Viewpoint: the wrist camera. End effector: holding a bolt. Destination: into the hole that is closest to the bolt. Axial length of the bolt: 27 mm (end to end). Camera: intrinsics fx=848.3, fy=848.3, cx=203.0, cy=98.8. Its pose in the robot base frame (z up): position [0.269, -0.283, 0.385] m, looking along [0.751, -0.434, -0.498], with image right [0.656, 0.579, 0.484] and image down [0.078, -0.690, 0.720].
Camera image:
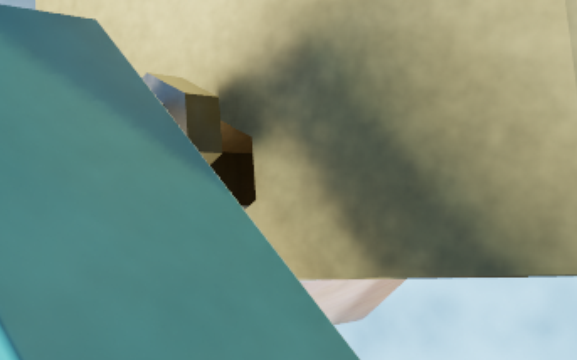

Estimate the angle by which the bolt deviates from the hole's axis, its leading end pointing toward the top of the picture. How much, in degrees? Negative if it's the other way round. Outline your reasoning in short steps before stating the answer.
Leading end at (184,131)
10 mm back along its center line: (112,126)
If it were straight, that would be at (112,125)
The difference has a component of 0.5 px toward the bottom of the picture
At about 10.71 px/mm, that's 0.5 / 10.71 = 0.0 mm
Its rear end leans asin(0.0 / 10) = 0° that way
Answer: 0
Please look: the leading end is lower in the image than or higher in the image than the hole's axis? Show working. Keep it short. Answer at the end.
Leading end at (184,131), hole at (211,173)
Gap along the axis ≈ 7.1 mm
Pushed straight in, it lands at (228,134)
Its miss has a component of 40.0 px toward the top of the picture
Scale that way ≈ 9.18 px/mm
Offset = 40.0 / 9.18 = 4.4 mm
Answer: Higher
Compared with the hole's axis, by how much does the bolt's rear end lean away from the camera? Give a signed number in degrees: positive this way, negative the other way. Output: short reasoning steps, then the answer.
Leading end at (184,131)
10 mm back along its center line: (112,126)
If it were straight, that would be at (112,125)
The difference has a component of 0.0 px further from the camera
At about 7.31 px/mm, that's 0.0 / 7.31 = 0.0 mm
Its rear end leans asin(0.0 / 10) = 0° that way
Answer: 0
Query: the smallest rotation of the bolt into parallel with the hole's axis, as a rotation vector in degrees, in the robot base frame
[0, 0, 0]
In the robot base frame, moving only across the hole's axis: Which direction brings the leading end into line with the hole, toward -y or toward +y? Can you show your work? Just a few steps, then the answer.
Move toward the bottom of the picture ≈ 4.4 mm, along [0.00, -0.69, 0.73]
Move further from the camera ≈ 2.1 mm, along [0.00, -0.73, -0.69]
y: 4.4 × -0.69 + 2.1 × -0.73 = -4.6 mm
Answer: -y
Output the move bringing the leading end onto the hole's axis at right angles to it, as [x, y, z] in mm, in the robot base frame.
[0.0, -4.5, 1.7]
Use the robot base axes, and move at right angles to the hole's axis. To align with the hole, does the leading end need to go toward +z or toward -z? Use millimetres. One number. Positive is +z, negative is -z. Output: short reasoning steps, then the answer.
Move toward the bottom of the picture ≈ 4.4 mm, along [0.00, -0.69, 0.73]
Move further from the camera ≈ 2.1 mm, along [0.00, -0.73, -0.69]
z: 4.4 × 0.73 + 2.1 × -0.69 = 1.8 mm
Answer: 1.8
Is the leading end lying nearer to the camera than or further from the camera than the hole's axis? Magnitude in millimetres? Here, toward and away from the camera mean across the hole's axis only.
Nearer, 2.1 mm
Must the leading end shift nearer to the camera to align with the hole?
No
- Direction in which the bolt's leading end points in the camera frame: [0.66, 0.07, 0.75]
